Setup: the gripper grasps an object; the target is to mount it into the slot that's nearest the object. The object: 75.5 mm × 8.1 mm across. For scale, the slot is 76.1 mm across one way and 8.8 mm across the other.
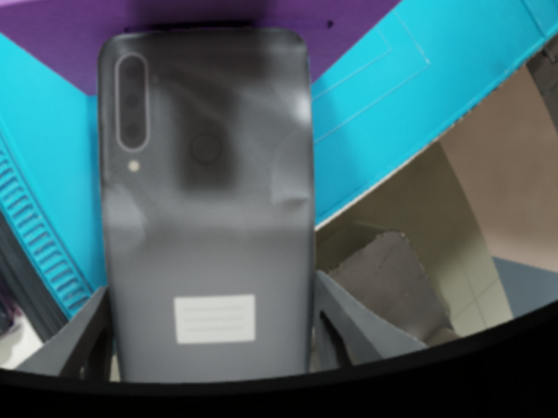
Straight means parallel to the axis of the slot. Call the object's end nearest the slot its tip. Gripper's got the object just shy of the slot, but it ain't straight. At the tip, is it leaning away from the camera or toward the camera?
Toward
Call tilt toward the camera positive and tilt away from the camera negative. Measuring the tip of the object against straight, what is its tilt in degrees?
+4°
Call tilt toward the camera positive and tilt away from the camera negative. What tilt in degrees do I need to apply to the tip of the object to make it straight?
-4°
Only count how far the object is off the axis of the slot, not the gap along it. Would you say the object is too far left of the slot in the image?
Yes
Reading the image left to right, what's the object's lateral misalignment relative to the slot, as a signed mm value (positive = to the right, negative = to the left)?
-10.4 mm
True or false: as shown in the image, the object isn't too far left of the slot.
False
